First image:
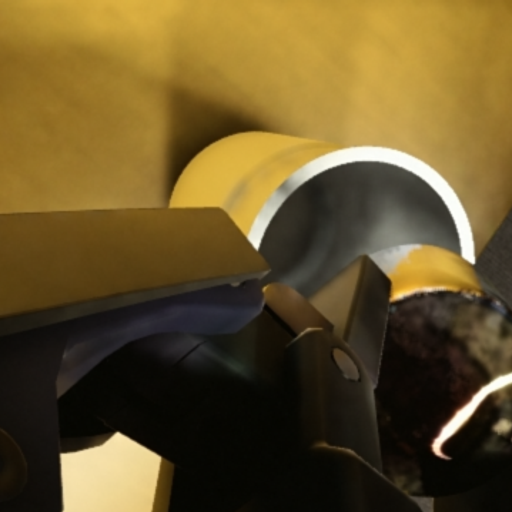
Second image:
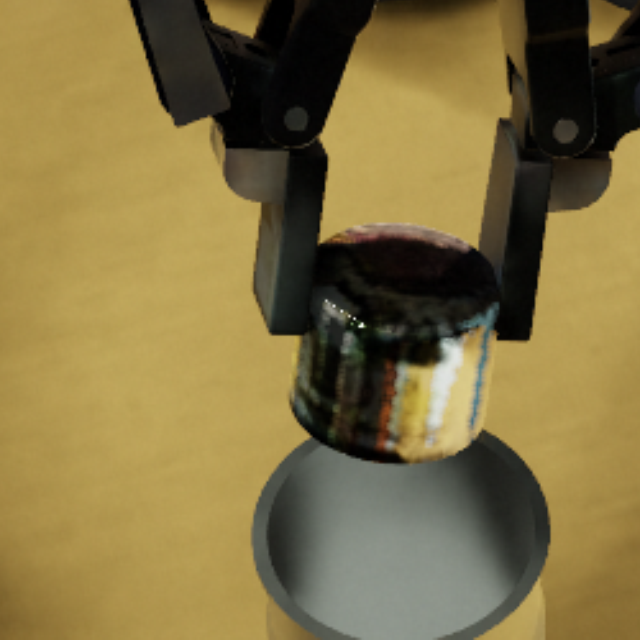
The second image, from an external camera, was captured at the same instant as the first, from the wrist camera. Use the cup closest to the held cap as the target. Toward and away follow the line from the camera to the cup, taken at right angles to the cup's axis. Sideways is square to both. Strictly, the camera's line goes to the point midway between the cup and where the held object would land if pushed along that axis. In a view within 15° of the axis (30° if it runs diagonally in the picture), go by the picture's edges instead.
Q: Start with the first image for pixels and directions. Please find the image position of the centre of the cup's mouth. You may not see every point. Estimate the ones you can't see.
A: (362, 275)
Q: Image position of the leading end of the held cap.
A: (411, 337)
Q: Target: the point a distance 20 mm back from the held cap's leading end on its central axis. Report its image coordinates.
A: (427, 377)
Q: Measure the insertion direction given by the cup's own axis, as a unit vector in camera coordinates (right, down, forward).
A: [-0.44, -0.24, 0.86]
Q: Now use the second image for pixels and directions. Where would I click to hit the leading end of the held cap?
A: (386, 406)
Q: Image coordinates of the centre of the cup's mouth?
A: (400, 533)
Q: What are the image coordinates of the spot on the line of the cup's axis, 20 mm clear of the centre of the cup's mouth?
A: (397, 472)
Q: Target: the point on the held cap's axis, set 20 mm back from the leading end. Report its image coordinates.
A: (397, 319)
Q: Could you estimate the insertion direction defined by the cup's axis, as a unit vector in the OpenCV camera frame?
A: [0.03, 0.65, 0.76]
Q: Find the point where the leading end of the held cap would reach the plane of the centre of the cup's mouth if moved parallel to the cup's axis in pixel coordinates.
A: (392, 507)
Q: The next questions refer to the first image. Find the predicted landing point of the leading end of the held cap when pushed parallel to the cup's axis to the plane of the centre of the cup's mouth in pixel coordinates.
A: (344, 297)
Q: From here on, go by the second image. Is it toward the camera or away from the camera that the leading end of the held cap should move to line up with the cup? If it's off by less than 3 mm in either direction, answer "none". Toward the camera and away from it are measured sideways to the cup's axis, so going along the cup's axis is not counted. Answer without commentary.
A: Toward
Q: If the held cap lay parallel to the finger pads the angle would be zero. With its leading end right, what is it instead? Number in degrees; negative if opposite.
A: 2
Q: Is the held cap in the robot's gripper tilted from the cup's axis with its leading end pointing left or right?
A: Left
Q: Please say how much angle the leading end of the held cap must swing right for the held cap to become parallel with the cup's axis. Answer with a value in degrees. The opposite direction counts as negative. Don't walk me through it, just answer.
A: 9
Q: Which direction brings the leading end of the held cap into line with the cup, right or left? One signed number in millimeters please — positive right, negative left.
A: 1.3
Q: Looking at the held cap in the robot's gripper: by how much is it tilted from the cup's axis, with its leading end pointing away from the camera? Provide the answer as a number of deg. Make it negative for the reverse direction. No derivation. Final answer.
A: -18
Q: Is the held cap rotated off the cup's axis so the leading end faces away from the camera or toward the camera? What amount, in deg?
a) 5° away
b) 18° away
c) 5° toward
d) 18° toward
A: d
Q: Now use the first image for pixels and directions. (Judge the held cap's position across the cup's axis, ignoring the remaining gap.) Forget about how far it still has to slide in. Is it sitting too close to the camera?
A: Yes
